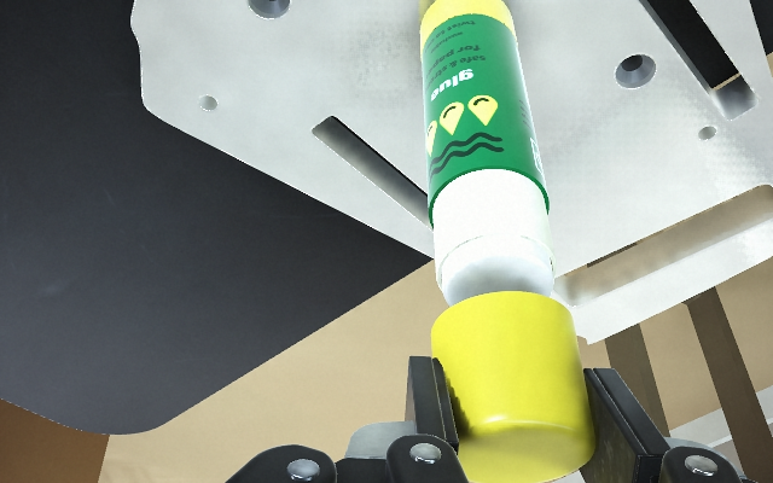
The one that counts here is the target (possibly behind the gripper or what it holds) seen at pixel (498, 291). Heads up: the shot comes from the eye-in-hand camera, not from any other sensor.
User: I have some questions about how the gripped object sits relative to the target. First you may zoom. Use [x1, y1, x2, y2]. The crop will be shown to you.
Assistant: [340, 100, 710, 470]
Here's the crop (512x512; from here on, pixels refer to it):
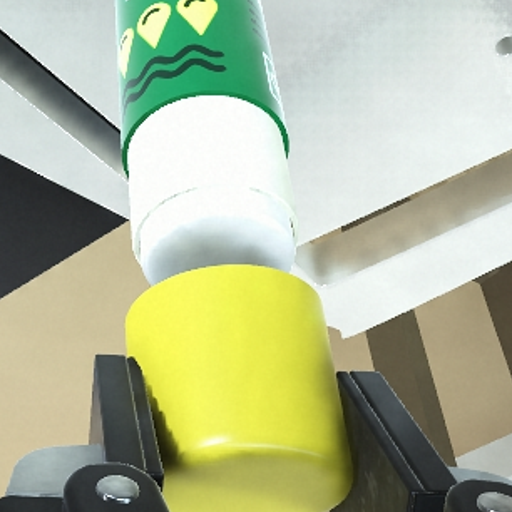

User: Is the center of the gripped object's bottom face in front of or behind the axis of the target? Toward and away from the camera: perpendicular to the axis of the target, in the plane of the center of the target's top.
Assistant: behind

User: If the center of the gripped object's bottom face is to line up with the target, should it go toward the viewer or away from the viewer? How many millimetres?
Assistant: 5 mm toward

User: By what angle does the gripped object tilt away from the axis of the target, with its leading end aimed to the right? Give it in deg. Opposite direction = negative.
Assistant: 0

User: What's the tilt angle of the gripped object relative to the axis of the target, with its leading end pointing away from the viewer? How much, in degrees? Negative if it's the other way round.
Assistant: -5

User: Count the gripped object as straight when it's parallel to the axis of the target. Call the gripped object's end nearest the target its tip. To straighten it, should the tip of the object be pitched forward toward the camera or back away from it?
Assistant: The tip should be pitched back away from the camera.
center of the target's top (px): [218, 264]
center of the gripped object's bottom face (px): [223, 320]
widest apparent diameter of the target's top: 155 px
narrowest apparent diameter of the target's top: 99 px
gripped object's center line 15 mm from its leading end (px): [233, 405]
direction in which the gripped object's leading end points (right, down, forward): [-0.01, -0.78, 0.63]
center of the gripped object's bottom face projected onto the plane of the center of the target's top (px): [219, 286]
